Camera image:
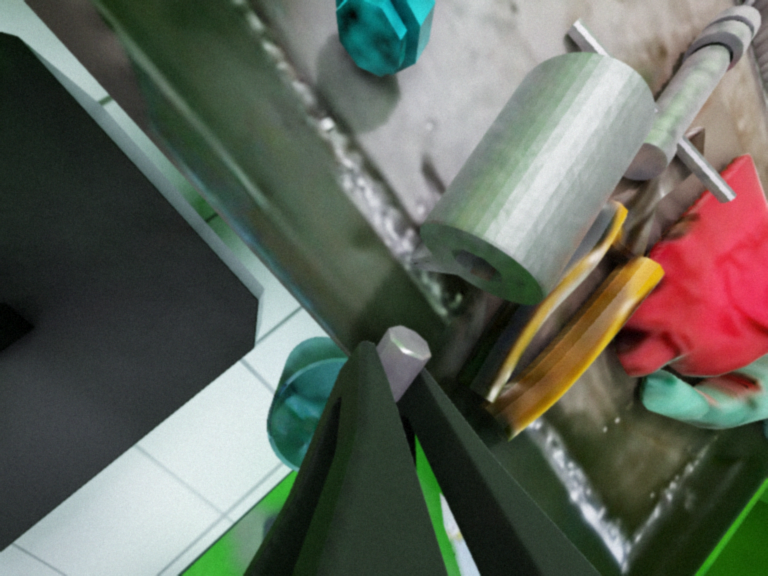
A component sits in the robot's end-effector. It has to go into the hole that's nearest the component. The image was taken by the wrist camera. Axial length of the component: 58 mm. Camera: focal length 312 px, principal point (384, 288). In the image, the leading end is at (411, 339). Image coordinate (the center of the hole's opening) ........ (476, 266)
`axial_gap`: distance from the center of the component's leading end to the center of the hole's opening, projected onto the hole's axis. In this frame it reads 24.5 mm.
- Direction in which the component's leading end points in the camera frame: [0.48, -0.80, -0.35]

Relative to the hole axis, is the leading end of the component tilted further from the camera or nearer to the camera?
Nearer
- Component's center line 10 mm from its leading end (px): (391, 369)
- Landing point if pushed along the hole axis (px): (465, 258)

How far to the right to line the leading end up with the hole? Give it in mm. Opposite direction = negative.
3
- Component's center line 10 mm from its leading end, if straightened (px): (388, 374)
